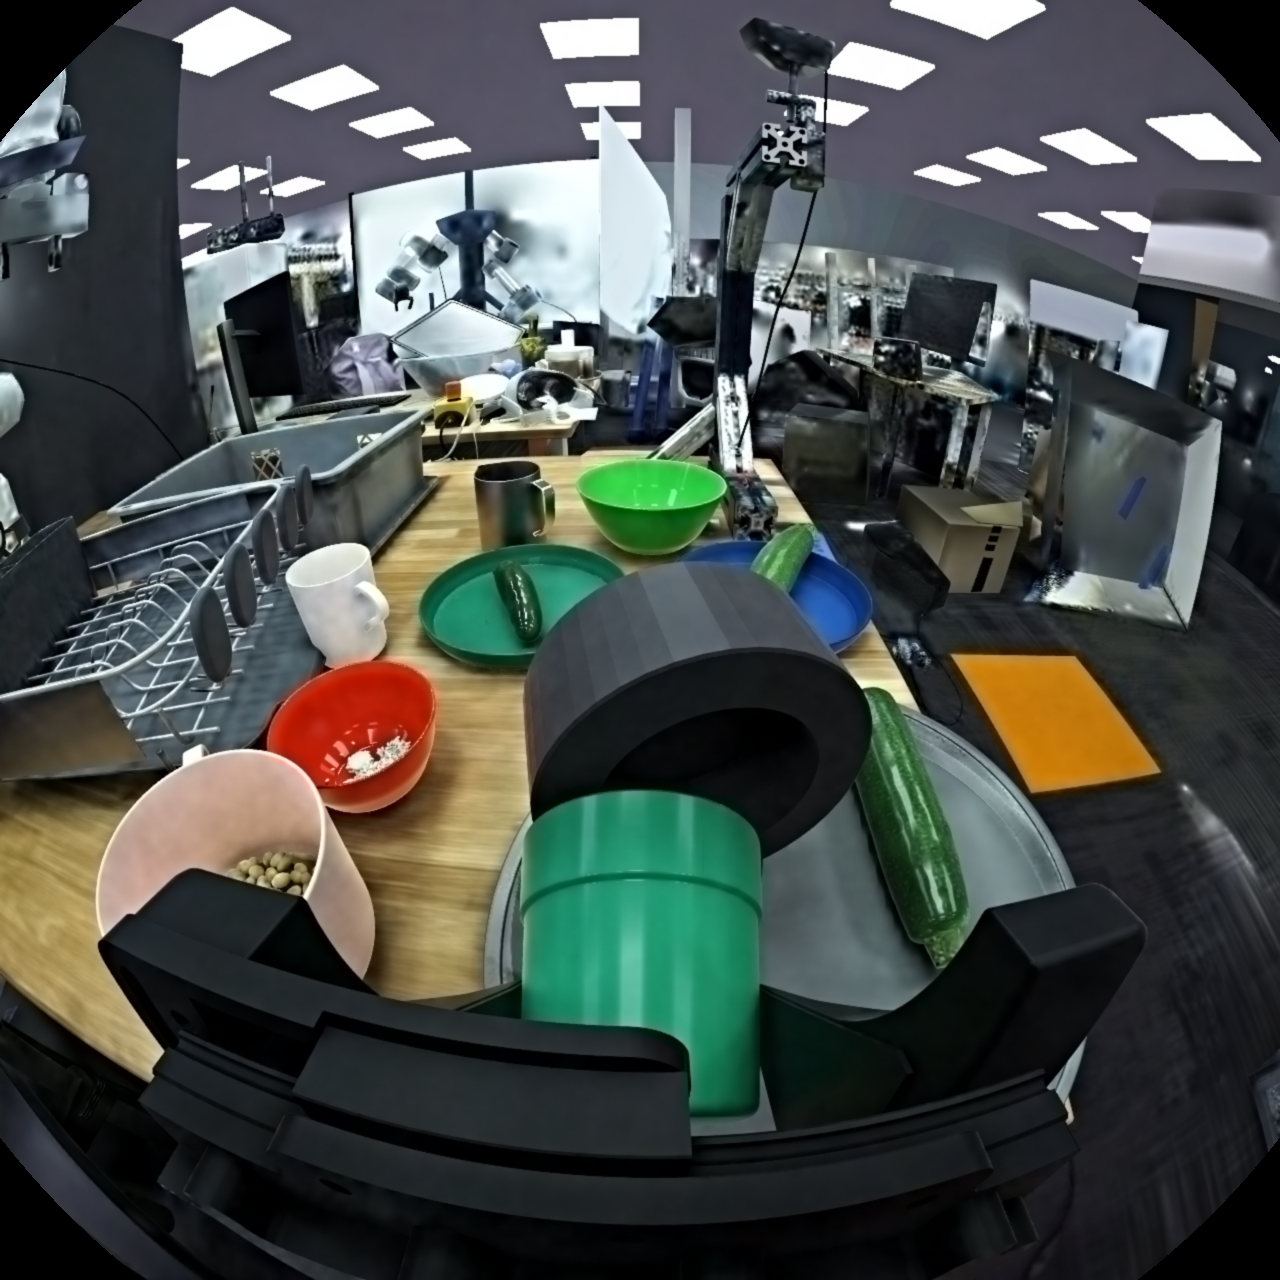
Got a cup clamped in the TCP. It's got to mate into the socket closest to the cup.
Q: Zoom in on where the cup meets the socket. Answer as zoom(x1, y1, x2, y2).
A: zoom(300, 410, 960, 1070)
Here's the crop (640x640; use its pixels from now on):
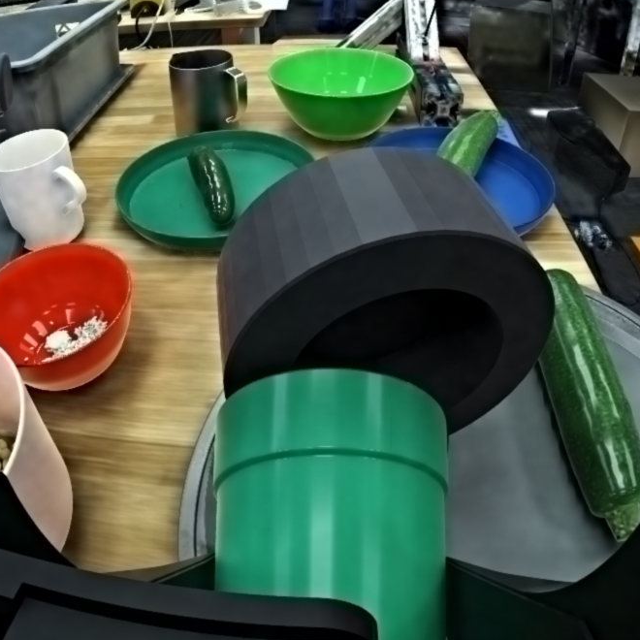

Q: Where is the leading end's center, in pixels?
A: [331, 434]

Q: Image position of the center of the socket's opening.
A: [399, 372]

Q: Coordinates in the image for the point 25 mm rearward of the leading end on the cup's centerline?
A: [330, 503]

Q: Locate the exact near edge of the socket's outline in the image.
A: [384, 296]

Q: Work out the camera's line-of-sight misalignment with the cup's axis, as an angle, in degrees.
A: 60

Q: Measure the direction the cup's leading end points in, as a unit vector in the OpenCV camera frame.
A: [0.01, -0.61, 0.80]

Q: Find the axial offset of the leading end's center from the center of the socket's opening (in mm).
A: 13.3

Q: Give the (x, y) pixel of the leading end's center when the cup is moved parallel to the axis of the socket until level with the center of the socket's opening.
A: [323, 403]

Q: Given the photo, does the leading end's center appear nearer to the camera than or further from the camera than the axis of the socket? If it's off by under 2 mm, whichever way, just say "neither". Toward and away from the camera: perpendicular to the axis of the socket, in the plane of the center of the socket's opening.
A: further

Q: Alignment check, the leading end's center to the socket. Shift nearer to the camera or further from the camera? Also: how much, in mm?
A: 4.1 mm nearer

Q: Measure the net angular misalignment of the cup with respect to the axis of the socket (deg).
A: 12
